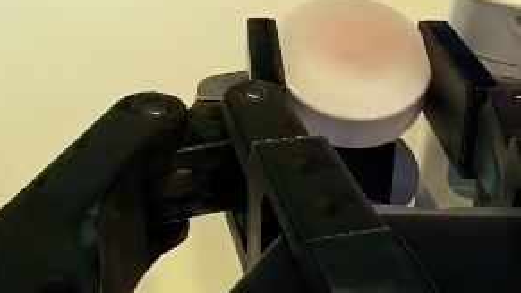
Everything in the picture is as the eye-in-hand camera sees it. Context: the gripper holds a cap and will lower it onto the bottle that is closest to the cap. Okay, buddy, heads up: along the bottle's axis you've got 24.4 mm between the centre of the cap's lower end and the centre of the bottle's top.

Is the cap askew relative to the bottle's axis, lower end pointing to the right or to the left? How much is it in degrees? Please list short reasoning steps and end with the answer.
Lower end at x=345, y=80
10 mm back along its center line: x=349, y=56
If it were straight, that would be at x=349, y=51
The difference has a component of 1.5 px to the right
At about 4.08 px/mm, that's 1.5 / 4.08 = 0.4 mm
Its upper end leans asin(0.4 / 10) = 2° that way, so its lower end points to the left
=> left, 2°
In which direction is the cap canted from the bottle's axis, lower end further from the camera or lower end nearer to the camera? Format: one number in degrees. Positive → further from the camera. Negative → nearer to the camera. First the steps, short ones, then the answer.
If it were straight, the cap would be seen about 47° from end-on
It's seen about 37° from end-on
Its upper end leans 47 - 37 = 10° nearer to the camera, so its lower end points further from the camera
=> 10
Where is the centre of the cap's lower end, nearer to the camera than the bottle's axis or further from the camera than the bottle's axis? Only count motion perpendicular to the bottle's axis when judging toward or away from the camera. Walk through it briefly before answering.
Lower end at x=345, y=80, bottle at x=353, y=163
Gap along the axis ≈ 24.4 mm
Pushed straight on, it lands at x=337, y=144
Its miss has a component of 15.3 px further from the camera
Scale that way ≈ 2.82 px/mm
Offset = 15.3 / 2.82 = 5.4 mm
=> further
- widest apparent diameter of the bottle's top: 132 px
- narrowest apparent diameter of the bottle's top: 101 px
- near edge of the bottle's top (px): x=347, y=218
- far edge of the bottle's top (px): x=359, y=116
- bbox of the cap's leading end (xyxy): [268, 22, 424, 149]
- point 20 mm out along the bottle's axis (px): x=361, y=110
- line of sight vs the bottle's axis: 41°
